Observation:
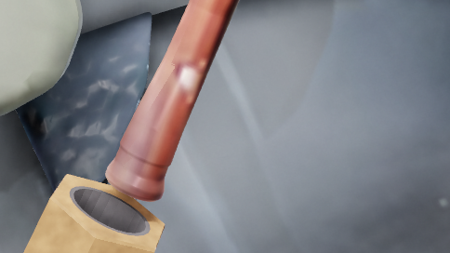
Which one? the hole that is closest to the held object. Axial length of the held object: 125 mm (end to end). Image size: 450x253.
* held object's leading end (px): [131, 190]
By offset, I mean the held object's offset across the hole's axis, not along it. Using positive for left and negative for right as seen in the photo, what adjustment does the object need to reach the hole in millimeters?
+1.9 mm
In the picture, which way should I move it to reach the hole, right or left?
left
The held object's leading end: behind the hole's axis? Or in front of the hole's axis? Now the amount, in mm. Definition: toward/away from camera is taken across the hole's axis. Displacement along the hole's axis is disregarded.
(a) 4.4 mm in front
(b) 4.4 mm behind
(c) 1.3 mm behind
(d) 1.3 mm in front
b
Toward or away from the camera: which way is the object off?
Away from the camera
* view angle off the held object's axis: 67.5°
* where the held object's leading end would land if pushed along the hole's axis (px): [123, 206]
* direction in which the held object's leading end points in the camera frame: [-0.35, 0.88, 0.32]
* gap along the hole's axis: 3.6 mm
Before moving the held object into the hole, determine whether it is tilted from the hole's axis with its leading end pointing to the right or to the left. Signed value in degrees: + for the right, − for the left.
4.1
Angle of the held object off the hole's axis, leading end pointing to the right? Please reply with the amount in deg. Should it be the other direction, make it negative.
4.1
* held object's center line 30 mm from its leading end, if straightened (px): [200, 54]
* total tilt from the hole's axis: 4.1°
